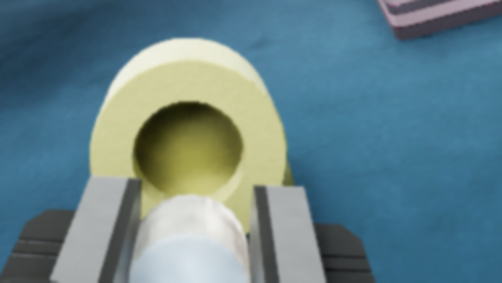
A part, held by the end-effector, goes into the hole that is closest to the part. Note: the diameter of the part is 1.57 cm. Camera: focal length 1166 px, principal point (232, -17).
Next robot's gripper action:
Tilt the part's rear end 2 deg toward the top of the picture, pivoting on its leading end. Move the part 5.4 mm toward the top of the picture. Then slide it straight in.
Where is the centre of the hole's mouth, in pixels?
(188, 157)
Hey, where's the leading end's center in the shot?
(189, 249)
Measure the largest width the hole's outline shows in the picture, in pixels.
114 px
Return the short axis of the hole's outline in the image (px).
112 px
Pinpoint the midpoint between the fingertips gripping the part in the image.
(192, 271)
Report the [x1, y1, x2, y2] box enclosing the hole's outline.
[131, 101, 245, 213]
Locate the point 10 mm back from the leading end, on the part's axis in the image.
(188, 275)
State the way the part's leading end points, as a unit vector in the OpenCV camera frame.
[-0.02, -0.11, 0.99]
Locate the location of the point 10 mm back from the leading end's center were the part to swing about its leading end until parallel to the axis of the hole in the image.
(190, 272)
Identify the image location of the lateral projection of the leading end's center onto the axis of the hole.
(190, 210)
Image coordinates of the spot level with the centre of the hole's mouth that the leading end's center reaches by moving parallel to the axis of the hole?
(188, 189)
